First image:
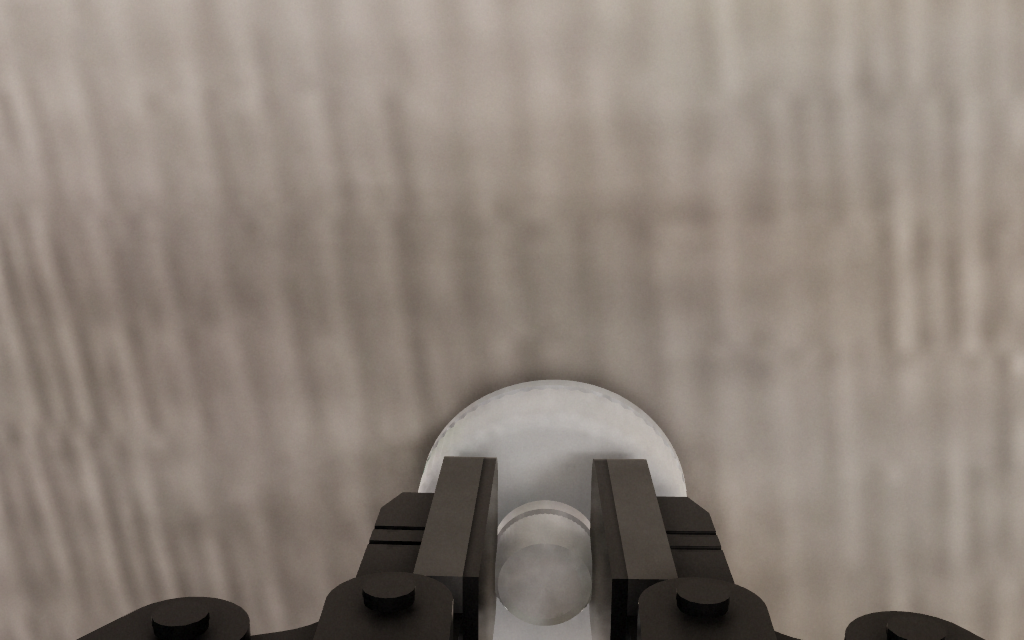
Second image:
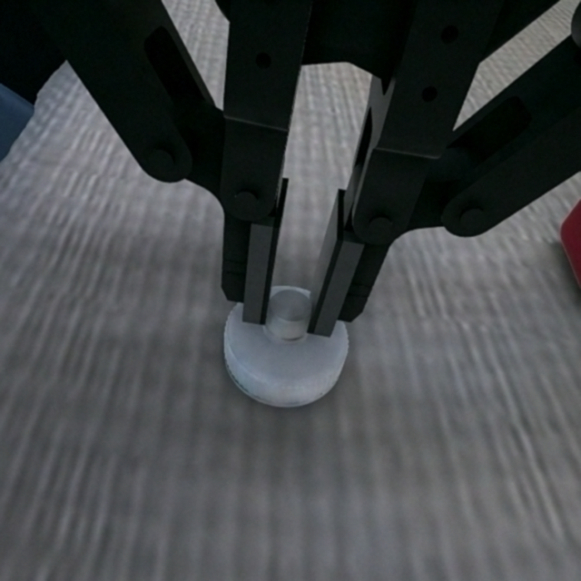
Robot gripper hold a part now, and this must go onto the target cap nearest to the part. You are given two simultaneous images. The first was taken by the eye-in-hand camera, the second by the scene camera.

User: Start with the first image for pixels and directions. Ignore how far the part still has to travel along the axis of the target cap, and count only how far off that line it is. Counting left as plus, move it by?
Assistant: -0.6 mm
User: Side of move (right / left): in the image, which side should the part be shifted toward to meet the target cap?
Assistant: Right
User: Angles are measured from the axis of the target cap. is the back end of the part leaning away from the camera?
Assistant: no
